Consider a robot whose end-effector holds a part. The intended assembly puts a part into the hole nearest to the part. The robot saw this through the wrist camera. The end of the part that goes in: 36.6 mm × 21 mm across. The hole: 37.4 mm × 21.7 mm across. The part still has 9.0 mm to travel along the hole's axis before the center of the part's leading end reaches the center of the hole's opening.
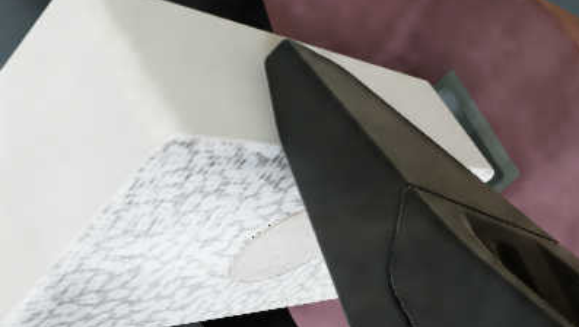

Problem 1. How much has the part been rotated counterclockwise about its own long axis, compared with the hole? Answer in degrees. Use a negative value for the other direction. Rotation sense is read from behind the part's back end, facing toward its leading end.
3
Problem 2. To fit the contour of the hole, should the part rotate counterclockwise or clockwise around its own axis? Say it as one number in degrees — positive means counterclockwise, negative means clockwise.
-3
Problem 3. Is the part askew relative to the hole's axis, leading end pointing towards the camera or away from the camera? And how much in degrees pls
7° away
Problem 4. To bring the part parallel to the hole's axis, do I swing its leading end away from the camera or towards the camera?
towards
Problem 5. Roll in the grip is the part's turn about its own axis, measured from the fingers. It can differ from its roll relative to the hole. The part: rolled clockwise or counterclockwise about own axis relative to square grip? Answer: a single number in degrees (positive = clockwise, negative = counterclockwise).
-1
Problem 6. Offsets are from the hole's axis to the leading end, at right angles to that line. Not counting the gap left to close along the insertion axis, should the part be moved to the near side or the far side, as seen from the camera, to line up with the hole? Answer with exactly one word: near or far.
far
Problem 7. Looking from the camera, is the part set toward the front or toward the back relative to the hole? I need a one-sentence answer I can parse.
It is set toward the front.
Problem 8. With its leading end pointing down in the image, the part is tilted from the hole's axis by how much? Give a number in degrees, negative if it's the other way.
0
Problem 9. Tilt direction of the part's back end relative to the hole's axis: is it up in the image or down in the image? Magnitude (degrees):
0°
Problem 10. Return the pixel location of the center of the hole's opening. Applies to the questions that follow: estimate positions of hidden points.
(409, 188)
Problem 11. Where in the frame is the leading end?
(394, 191)
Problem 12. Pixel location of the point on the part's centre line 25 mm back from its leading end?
(306, 186)
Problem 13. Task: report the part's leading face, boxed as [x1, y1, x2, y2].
[302, 80, 498, 295]
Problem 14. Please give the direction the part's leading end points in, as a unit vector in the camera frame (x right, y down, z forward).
[0.45, 0.00, 0.90]
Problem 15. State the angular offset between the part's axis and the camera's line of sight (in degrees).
32
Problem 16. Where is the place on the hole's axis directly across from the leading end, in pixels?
(379, 187)
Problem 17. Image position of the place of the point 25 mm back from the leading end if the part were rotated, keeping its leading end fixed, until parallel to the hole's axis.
(291, 187)
